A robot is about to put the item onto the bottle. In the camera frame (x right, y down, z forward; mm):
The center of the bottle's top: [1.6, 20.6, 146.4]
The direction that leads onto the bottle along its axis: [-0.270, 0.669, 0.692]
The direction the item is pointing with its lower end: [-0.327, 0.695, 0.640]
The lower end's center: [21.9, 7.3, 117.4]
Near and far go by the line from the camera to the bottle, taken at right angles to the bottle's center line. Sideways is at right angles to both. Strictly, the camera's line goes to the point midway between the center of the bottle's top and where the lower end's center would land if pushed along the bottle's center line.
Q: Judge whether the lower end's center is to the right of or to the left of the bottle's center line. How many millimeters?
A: right, 15 mm
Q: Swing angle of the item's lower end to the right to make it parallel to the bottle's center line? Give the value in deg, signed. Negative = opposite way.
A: 2
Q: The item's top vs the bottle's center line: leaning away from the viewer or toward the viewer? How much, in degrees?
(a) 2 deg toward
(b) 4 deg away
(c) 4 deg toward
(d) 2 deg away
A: b
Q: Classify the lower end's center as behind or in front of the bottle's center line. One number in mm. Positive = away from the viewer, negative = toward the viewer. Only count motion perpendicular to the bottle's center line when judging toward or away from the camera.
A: -4
